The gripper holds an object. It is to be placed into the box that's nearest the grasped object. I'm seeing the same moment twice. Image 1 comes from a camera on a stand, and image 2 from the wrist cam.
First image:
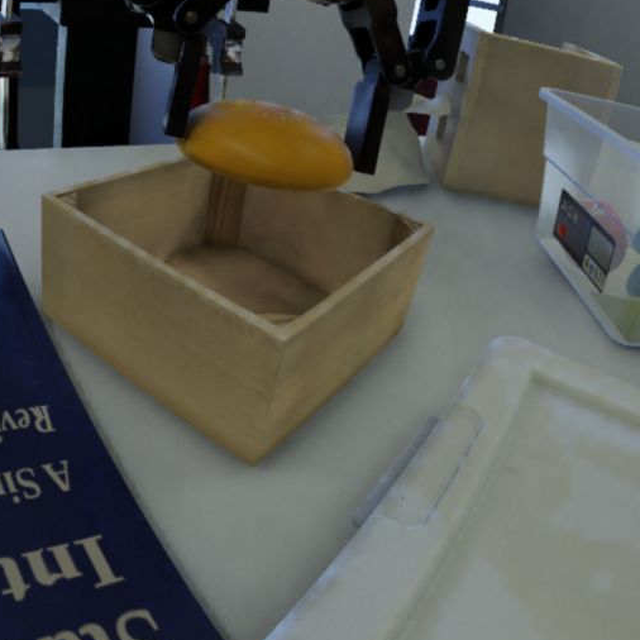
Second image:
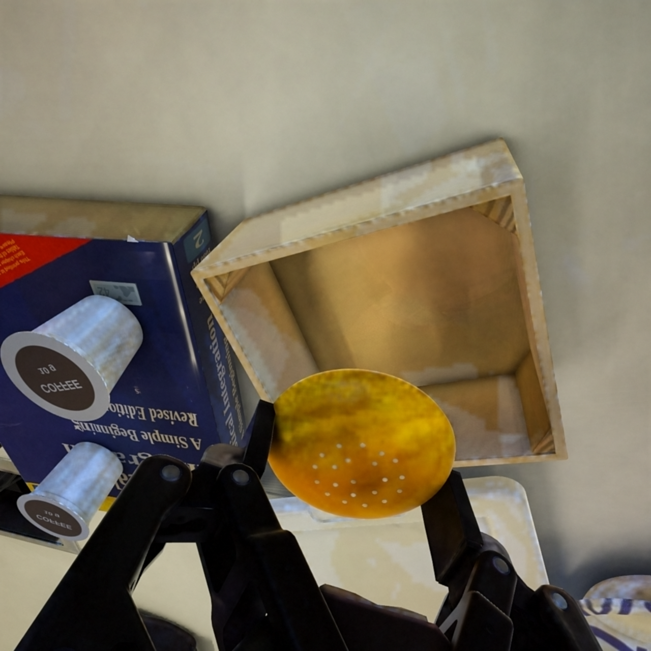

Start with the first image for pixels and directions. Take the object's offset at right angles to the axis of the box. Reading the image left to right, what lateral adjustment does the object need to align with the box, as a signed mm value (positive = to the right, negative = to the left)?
-1.7 mm
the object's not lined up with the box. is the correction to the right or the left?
to the left
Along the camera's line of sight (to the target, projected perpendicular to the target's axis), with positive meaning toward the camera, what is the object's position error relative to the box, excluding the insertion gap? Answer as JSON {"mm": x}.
{"mm": 13.3}
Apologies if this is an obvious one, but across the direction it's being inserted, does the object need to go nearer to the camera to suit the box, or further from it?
further
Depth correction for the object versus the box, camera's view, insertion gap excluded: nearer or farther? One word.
farther
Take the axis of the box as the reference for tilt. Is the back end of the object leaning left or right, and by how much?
Right, 3°
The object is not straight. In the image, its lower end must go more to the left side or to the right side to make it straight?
right
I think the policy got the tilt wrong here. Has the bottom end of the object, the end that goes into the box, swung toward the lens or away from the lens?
toward
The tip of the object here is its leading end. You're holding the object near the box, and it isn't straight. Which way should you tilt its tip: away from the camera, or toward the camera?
away
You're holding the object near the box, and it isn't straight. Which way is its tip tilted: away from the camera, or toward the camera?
toward
